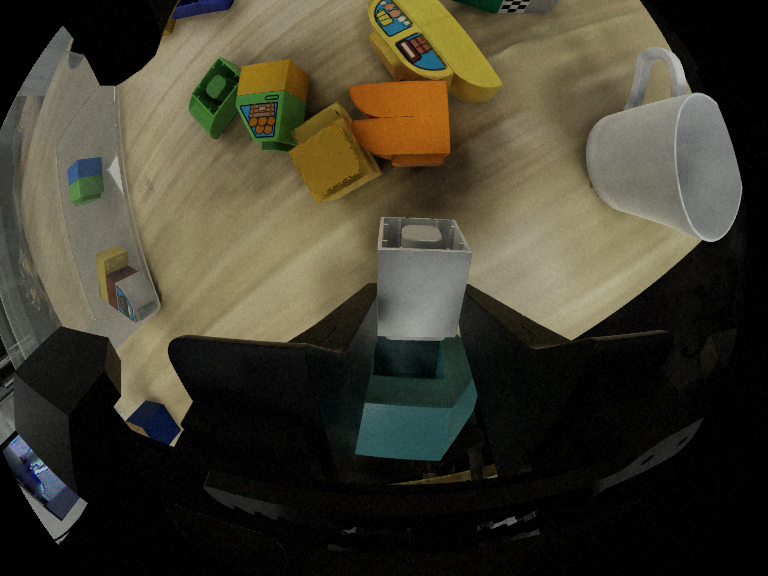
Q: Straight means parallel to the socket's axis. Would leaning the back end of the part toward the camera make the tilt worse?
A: Yes
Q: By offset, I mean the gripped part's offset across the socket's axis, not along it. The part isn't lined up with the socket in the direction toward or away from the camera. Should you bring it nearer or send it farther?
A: Nearer
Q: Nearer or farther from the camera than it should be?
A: farther
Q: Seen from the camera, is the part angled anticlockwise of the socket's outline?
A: Yes
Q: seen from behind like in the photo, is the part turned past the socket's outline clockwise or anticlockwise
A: anticlockwise
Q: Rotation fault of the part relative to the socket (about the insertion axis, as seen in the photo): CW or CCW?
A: CCW
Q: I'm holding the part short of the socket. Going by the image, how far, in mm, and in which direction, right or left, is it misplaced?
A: 3.2 mm, right
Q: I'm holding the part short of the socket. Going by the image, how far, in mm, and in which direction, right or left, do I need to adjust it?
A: 3.2 mm, left
